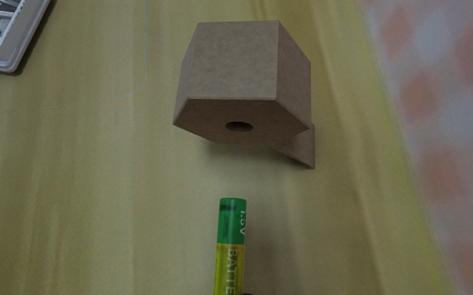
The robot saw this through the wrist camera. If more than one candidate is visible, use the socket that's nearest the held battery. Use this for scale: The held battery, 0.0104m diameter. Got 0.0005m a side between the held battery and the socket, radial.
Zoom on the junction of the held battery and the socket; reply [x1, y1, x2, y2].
[110, 65, 340, 295]
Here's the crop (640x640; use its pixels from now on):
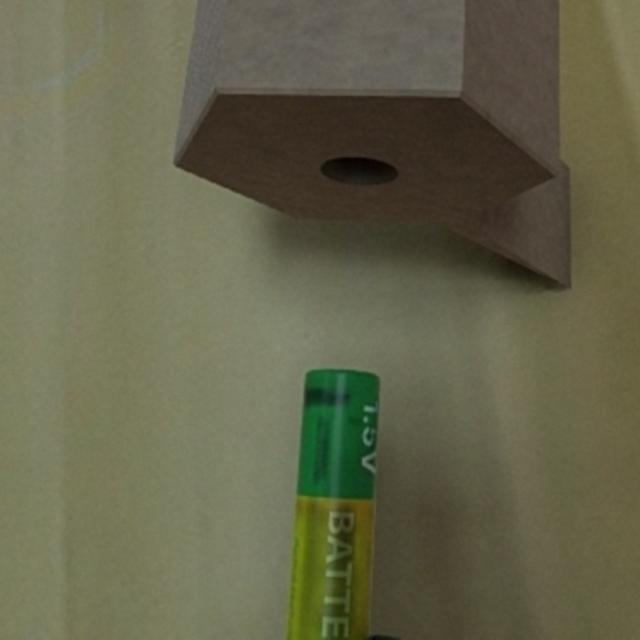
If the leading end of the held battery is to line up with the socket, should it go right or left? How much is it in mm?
0 mm
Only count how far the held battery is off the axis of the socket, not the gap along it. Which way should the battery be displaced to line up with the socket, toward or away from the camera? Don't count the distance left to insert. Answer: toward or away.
toward
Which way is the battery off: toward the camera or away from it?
Away from the camera, 3 mm.
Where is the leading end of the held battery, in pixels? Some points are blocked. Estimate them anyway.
[342, 372]
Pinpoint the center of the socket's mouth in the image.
[359, 171]
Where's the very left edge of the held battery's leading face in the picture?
[305, 370]
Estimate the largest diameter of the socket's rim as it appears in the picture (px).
79
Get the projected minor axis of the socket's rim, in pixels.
28
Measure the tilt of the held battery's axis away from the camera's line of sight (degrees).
83
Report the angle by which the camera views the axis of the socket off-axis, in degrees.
69
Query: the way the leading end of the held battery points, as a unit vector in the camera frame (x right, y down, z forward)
[0.05, -0.95, 0.30]
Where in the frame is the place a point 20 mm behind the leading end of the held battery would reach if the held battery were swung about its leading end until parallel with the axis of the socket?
[330, 528]
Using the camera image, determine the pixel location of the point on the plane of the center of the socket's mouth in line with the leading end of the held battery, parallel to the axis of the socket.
[358, 178]
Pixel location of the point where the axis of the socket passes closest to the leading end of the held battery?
[343, 370]
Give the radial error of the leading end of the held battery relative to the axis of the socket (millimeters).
3
